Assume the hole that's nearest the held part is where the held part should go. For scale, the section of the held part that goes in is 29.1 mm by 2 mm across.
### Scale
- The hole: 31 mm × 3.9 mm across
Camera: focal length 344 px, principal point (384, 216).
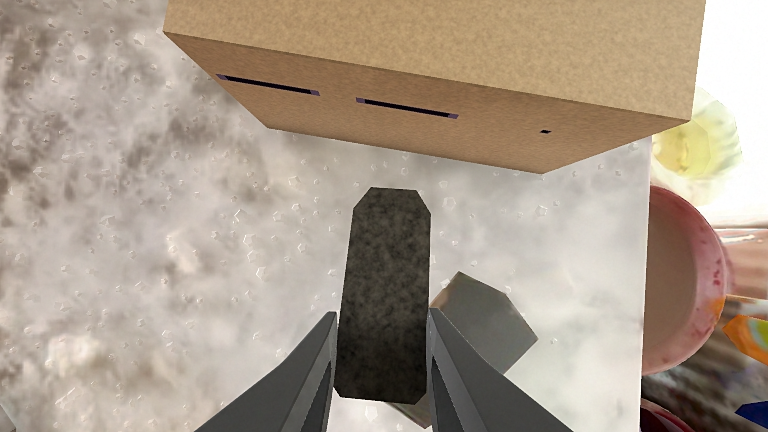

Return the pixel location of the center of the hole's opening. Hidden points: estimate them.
(407, 108)
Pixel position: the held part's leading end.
(393, 189)
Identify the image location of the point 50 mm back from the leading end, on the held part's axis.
(382, 335)
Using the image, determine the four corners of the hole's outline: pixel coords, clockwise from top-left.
(364, 99), (450, 113), (448, 117), (365, 103)
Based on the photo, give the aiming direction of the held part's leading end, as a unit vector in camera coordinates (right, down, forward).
[0.08, -0.99, 0.14]
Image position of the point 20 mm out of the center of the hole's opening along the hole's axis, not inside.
(397, 162)
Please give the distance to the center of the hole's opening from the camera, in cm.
13.1 cm
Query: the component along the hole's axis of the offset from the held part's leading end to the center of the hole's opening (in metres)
0.0299 m
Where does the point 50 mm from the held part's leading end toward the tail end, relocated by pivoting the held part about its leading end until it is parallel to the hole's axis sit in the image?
(369, 330)
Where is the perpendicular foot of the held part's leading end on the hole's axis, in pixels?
(393, 189)
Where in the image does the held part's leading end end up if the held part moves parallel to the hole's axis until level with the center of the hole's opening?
(407, 106)
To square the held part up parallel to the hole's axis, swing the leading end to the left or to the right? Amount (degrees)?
right, 5°
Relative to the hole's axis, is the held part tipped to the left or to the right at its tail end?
right
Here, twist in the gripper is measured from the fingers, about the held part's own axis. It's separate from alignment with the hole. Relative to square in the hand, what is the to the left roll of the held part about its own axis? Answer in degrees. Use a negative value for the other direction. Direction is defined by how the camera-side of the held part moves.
3
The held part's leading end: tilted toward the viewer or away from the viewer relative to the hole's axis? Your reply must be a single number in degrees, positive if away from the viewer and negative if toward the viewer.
5
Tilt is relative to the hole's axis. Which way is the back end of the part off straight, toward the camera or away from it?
Toward the camera, by 5°.
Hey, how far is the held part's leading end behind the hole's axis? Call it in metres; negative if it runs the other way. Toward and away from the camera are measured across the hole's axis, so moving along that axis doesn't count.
-0.0016
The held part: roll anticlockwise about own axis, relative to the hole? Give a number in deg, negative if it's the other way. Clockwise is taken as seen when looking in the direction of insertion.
4
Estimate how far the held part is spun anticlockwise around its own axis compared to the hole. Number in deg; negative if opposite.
4
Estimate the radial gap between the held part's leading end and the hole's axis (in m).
0.0016 m
